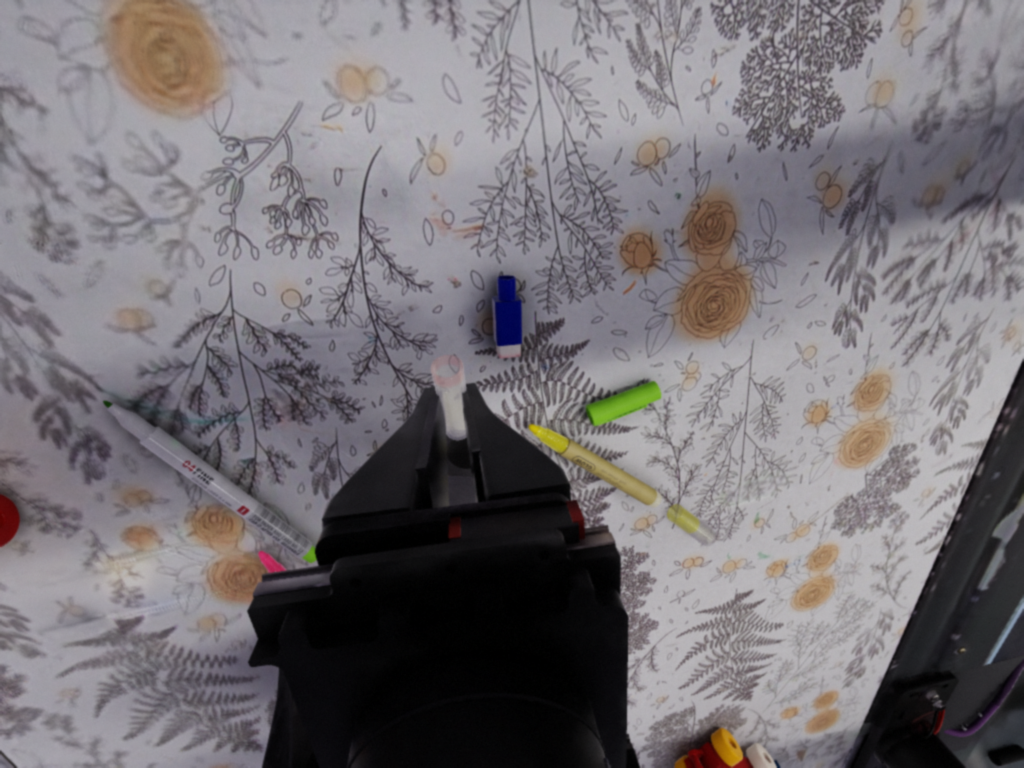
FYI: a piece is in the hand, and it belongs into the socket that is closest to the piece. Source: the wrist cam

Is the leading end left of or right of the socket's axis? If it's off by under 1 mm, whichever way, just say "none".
Left

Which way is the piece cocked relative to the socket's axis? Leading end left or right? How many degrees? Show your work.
Leading end at [458, 429]
30 mm back along its center line: [450, 385]
If it were straight, that would be at [466, 379]
The difference has a component of 15.0 px left
At about 2.7 px/mm, that's 15.0 / 2.7 = 5.6 mm
Its tail end leans asin(5.6 / 30) = 11° that way, so its leading end points right
Answer: Right, 11°

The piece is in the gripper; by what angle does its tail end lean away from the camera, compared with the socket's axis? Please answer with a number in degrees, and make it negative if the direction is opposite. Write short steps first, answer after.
Leading end at [458, 429]
30 mm back along its center line: [450, 385]
If it were straight, that would be at [466, 379]
The difference has a component of 7.4 px closer to the camera
At about 1.94 px/mm, that's 7.4 / 1.94 = 3.8 mm
Its tail end leans asin(3.8 / 30) = 7° that way, so its leading end points farther from the camera
Answer: -7

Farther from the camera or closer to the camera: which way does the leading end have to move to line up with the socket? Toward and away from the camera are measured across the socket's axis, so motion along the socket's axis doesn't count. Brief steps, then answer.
Leading end at [458, 429], socket at [465, 452]
Gap along the axis ≈ 7.5 mm
Pushed straight in, it lands at [456, 440]
Its miss has a component of 10.5 px farther from the camera
Scale that way ≈ 1.9 px/mm
Offset = 10.5 / 1.9 = 5.5 mm
Answer: Closer

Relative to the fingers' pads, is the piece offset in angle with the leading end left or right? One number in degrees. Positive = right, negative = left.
0

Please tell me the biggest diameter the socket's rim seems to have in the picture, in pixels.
39 px

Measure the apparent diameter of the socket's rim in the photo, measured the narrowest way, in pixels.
32 px

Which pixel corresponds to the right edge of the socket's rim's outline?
[485, 455]

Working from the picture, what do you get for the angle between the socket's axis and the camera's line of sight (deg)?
36°
